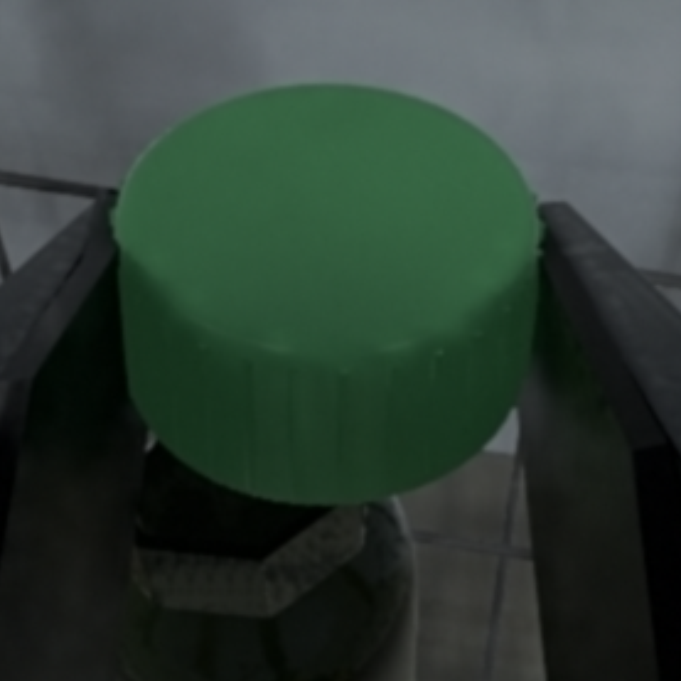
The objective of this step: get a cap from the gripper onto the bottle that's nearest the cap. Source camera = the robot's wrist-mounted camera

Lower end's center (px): [326, 349]
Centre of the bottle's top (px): [227, 419]
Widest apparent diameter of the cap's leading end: 404 px
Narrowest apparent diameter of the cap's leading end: 290 px
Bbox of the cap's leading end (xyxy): [123, 218, 527, 509]
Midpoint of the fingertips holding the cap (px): [329, 189]
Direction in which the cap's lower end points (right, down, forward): [-0.03, 0.77, 0.64]
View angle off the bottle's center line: 28.7°
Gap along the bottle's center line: 16.5 mm
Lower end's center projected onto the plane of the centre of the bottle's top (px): [331, 433]
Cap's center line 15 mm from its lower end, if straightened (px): [319, 257]

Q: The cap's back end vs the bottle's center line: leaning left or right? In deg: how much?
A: Right, 4.1°

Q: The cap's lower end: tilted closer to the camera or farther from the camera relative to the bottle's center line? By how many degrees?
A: Closer, 13.1°

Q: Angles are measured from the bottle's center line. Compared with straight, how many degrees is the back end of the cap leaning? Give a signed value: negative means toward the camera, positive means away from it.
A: +13.1°

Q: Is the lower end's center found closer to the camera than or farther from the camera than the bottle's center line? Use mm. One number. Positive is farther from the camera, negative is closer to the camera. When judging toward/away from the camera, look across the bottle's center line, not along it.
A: -3.2

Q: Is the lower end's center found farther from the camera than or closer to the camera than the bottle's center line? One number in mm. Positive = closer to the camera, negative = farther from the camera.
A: 3.2

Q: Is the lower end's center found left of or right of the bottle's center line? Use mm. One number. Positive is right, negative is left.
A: 10.2
